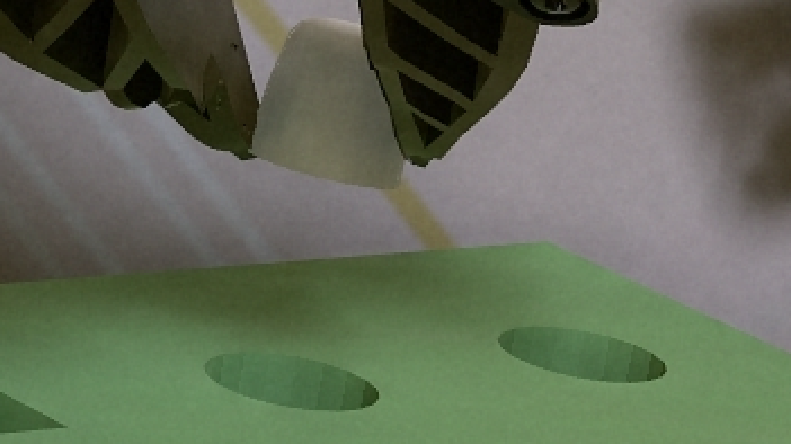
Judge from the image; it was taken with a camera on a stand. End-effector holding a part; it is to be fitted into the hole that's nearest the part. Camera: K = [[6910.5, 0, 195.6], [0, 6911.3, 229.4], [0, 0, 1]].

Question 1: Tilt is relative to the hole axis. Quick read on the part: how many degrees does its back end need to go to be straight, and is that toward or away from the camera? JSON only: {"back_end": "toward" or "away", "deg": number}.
{"back_end": "toward", "deg": 7}
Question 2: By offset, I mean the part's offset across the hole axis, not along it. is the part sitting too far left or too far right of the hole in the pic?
too far left
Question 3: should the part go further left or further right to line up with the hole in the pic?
further right
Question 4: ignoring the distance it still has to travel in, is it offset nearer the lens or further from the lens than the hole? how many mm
further from the lens, 2 mm
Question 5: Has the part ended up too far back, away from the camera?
Yes
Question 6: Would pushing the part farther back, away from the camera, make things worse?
Yes
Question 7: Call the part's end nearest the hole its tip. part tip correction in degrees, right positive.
4
